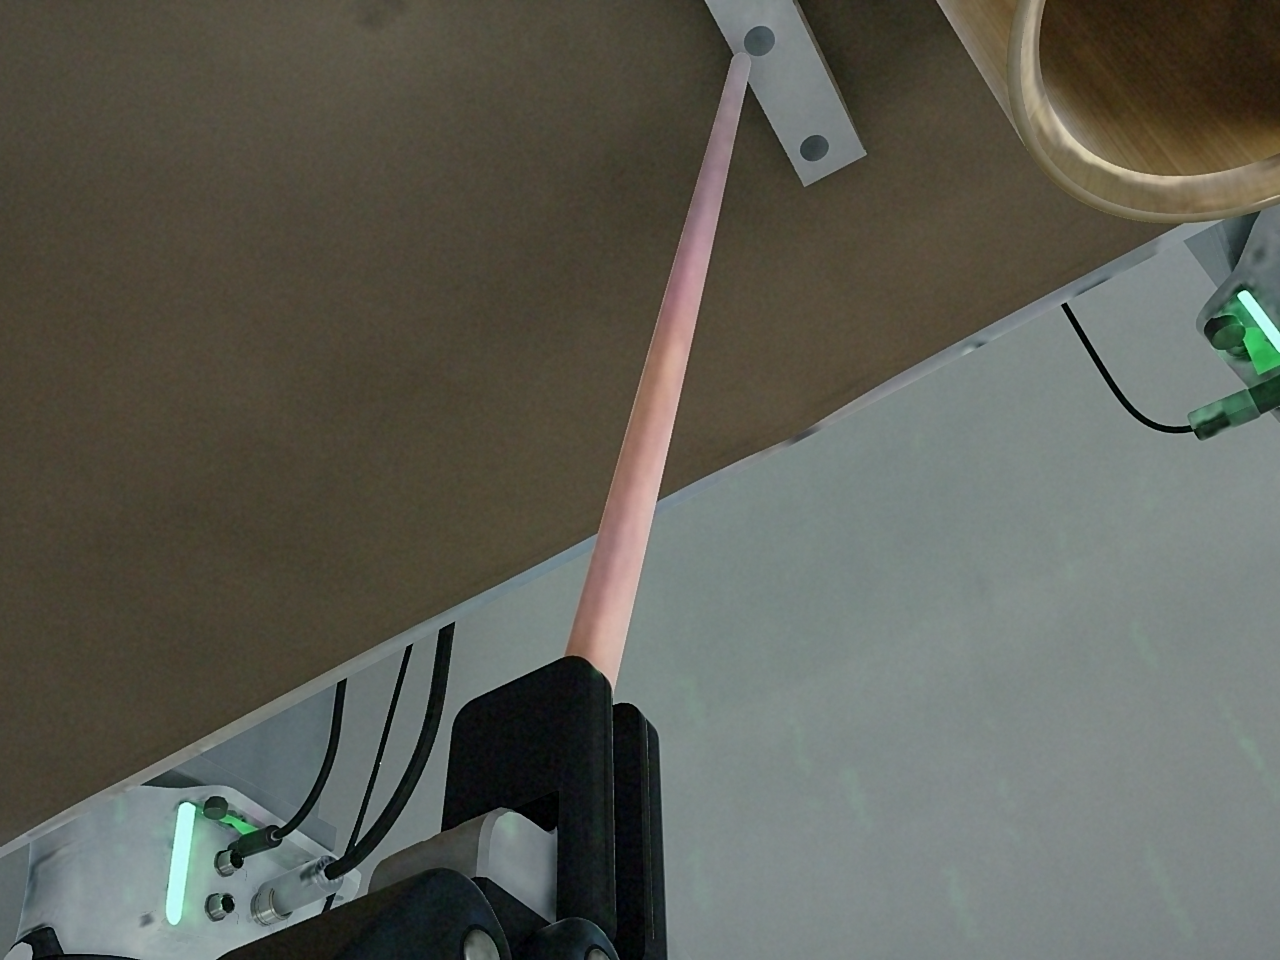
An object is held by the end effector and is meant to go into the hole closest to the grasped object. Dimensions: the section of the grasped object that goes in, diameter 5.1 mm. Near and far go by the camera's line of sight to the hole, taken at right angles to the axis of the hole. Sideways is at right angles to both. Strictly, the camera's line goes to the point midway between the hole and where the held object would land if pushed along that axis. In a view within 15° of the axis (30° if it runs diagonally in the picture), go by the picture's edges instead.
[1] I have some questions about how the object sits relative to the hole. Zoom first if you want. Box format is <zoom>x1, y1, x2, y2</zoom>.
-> <zoom>690, 10, 800, 120</zoom>
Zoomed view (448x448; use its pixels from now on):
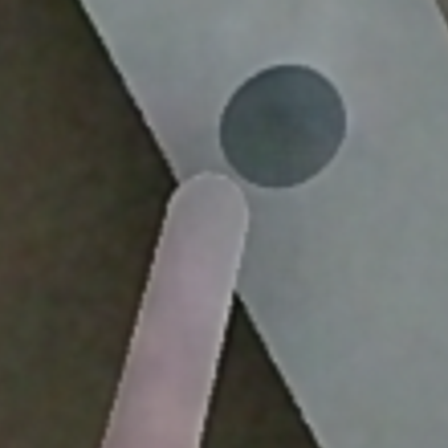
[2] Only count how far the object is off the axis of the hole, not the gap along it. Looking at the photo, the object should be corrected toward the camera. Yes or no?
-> Yes
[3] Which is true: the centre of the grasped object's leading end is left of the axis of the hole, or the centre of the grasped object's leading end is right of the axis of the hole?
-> Left
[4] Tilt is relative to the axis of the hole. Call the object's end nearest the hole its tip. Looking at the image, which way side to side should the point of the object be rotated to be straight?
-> Left
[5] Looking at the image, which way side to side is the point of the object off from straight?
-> Right
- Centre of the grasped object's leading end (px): (212, 200)
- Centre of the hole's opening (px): (282, 127)
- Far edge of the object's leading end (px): (223, 235)
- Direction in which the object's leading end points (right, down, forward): [0.18, -0.71, 0.68]
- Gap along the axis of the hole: 1.8 mm
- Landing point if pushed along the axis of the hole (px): (208, 187)
